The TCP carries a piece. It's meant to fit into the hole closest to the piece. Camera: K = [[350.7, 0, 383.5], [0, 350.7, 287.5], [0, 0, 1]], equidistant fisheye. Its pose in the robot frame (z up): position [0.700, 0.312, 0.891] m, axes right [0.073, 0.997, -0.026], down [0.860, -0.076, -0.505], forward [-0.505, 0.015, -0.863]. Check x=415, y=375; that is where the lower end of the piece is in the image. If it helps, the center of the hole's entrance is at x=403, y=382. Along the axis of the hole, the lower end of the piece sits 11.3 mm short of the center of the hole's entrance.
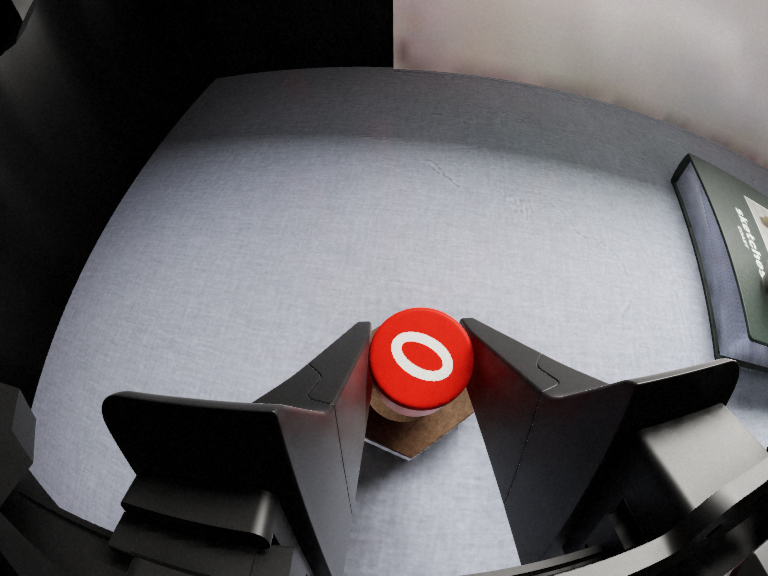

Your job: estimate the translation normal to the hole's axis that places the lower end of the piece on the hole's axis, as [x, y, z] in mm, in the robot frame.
[-0.8, -3.6, 0.0]
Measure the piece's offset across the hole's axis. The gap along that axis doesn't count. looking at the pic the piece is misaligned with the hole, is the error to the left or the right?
to the right
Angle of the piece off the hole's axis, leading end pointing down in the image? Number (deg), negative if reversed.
-6
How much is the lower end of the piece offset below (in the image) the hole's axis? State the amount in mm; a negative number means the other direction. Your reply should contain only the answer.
0.6
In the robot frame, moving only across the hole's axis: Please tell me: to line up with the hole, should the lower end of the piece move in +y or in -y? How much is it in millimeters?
-y, 3.6 mm
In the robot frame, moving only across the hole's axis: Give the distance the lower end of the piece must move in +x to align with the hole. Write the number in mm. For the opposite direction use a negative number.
-0.8
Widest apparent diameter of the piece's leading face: 83 px
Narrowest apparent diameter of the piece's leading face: 80 px
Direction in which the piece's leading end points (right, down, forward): [0.03, 0.41, 0.91]
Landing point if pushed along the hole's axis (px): x=413, y=384
